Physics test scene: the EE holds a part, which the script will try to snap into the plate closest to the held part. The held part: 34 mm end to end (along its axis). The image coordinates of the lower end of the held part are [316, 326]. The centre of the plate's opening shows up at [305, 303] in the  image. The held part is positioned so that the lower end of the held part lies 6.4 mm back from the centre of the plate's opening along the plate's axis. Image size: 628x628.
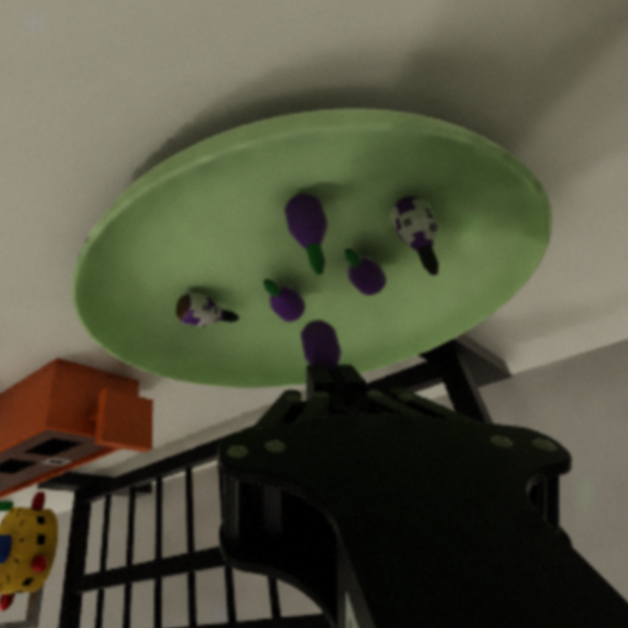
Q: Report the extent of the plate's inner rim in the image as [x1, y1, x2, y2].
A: [77, 131, 546, 386]

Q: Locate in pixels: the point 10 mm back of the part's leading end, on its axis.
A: [321, 347]

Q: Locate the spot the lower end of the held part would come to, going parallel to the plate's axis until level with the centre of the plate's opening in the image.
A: [313, 313]

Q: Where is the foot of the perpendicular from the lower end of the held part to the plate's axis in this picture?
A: [308, 316]

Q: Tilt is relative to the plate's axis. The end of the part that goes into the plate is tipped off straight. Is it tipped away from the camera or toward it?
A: away

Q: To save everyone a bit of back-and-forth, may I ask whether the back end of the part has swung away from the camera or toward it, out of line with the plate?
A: Toward

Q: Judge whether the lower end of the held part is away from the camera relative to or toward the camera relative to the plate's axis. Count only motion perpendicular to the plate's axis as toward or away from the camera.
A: away

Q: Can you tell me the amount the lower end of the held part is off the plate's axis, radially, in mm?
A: 10.7 mm
